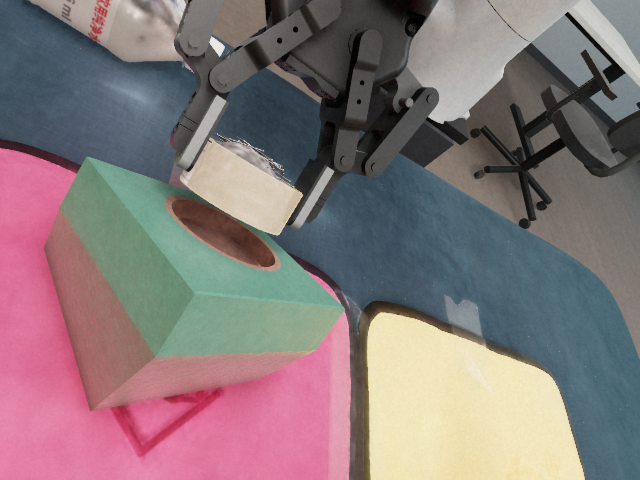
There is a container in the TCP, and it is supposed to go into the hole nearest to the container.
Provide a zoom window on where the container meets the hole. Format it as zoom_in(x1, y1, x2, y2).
zoom_in(110, 100, 320, 310)
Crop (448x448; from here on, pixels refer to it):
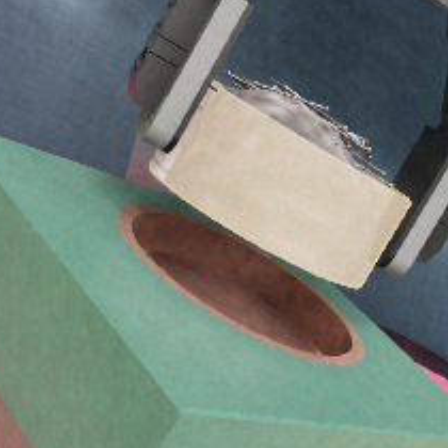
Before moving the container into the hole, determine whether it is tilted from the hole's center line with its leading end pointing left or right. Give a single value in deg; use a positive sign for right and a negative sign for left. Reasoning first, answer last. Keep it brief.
Leading end at (257, 227)
30 mm back along its center line: (319, 120)
If it were straight, that would be at (322, 122)
The difference has a component of 3.3 px left
At about 4.26 px/mm, that's 3.3 / 4.26 = 0.8 mm
Its rear end leans asin(0.8 / 30) = 2° that way, so its leading end points right
Final answer: 2
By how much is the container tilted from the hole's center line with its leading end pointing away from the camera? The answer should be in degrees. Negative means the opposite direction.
-6
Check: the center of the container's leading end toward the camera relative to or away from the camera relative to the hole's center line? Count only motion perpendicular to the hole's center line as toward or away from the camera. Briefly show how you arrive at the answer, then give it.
Leading end at (257, 227), hole at (246, 282)
Gap along the axis ≈ 12.1 mm
Pushed straight in, it lands at (232, 267)
Its miss has a component of 5.1 px away from the camera
Scale that way ≈ 1.15 px/mm
Offset = 5.1 / 1.15 = 4.4 mm
Final answer: Away
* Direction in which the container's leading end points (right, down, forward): [-0.52, 0.85, 0.09]
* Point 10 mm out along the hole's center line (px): (267, 248)
